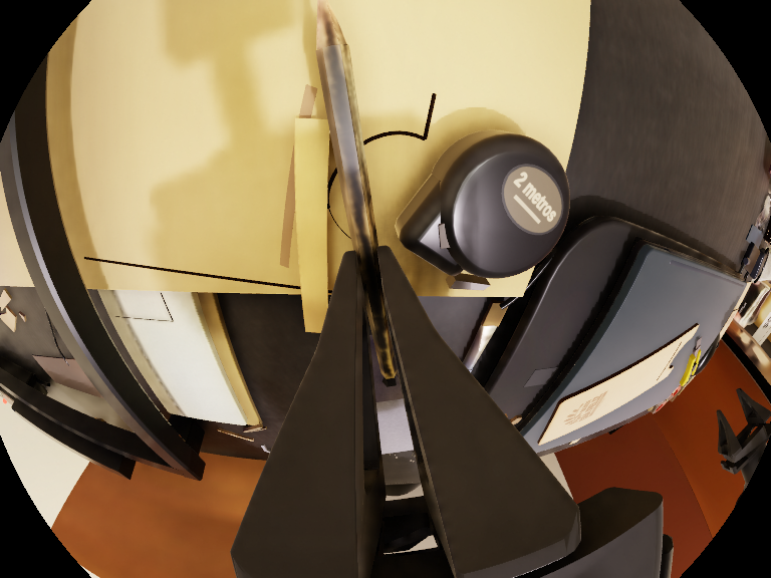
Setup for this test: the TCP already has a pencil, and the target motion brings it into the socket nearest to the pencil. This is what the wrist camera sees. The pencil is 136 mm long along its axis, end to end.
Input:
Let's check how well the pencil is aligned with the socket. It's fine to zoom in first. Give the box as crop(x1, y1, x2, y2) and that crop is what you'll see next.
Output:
crop(320, 310, 430, 420)
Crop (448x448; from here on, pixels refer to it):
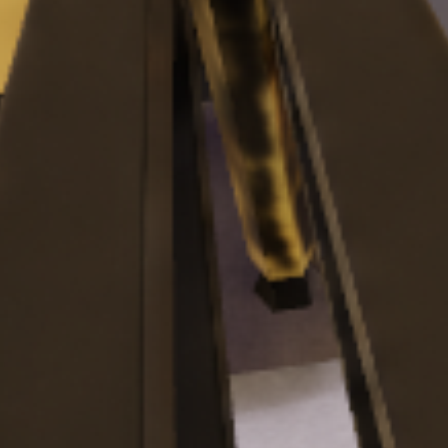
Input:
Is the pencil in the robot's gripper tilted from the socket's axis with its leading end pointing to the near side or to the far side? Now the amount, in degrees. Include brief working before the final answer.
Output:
If it were straight, the pencil would be seen about 38° from end-on
It's seen about 31° from end-on
Its tail end leans 38 - 31 = 7° to the near side, so its leading end points to the far side
Final answer: 7 deg to the far side
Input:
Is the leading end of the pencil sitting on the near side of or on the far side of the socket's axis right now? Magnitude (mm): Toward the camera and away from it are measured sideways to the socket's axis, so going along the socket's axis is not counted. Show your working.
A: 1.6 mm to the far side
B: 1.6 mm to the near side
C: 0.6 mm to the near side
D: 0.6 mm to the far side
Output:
Leading end at (282, 254), socket at (288, 284)
Gap along the axis ≈ 3.6 mm
Pushed straight in, it lands at (286, 273)
Its miss has a component of 11.2 px to the far side
Scale that way ≈ 6.97 px/mm
Offset = 11.2 / 6.97 = 1.6 mm
Final answer: A
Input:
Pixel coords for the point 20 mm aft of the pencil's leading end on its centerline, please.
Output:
(262, 150)
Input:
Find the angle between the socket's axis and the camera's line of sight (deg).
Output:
37
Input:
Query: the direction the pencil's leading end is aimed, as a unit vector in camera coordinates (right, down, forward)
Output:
[0.11, 0.74, 0.67]
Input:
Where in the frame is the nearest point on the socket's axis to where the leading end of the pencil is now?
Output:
(284, 265)
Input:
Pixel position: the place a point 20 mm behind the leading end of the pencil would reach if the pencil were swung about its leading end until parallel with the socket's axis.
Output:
(259, 132)
